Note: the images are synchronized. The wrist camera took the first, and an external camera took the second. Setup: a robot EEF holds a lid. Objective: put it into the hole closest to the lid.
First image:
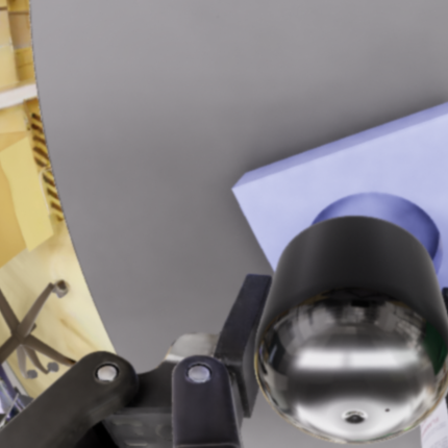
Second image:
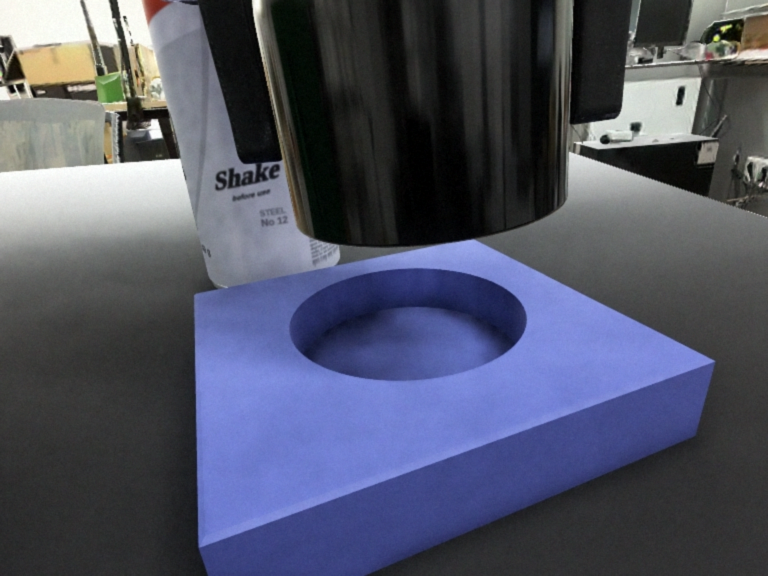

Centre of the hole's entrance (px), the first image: [373, 255]
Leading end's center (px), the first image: [355, 286]
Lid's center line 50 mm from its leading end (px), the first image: [354, 408]
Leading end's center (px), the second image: [426, 202]
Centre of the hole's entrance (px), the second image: [405, 311]
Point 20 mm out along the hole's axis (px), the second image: [401, 229]
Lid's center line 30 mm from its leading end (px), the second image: [411, 34]
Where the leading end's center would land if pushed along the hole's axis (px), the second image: [430, 319]
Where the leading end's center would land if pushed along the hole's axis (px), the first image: [359, 245]
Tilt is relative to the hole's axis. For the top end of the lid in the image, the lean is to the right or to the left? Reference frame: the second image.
left
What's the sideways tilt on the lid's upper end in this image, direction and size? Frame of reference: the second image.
Left, 3°
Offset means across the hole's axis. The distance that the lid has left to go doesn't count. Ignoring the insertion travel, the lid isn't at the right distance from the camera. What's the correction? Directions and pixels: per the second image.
Move it farther from the camera.
